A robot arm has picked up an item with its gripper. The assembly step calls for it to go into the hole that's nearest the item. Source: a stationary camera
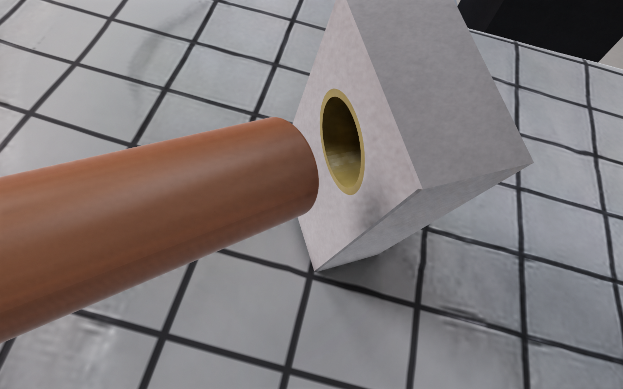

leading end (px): [286, 166]
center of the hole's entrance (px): [339, 143]
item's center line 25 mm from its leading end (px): [197, 195]
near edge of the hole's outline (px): [359, 138]
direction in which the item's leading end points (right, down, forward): [0.73, -0.29, 0.61]
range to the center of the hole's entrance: 12.3 cm
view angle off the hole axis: 67 degrees
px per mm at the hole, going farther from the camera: 1.3
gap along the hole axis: 19.8 mm
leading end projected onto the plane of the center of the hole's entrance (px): [356, 152]
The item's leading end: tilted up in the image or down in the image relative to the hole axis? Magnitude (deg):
5 degrees up
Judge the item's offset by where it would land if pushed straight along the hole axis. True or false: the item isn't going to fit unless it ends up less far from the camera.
False
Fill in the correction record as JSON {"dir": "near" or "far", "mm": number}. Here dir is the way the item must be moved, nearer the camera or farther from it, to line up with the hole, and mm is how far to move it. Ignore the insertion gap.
{"dir": "far", "mm": 9.9}
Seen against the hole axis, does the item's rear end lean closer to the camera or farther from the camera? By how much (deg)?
21 degrees closer
